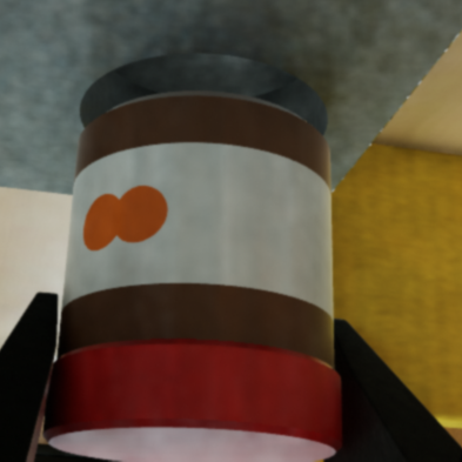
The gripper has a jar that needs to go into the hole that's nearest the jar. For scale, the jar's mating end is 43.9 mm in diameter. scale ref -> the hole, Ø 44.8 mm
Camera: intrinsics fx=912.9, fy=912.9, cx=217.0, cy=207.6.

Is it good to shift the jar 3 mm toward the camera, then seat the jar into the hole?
Not yet. That move goes the wrong way. Shift the jar 3 mm away from the camera. Then slide it straight in.
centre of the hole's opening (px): (203, 122)
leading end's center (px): (204, 147)
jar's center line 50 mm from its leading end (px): (193, 436)
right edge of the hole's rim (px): (326, 127)
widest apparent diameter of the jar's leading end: 245 px
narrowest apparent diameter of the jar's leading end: 108 px
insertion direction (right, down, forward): [0.03, -0.91, 0.41]
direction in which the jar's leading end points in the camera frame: [0.03, -0.93, 0.38]

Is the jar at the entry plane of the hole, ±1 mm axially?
no
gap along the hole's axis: 7 mm
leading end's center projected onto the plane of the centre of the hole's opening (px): (205, 114)
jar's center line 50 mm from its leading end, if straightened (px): (192, 434)
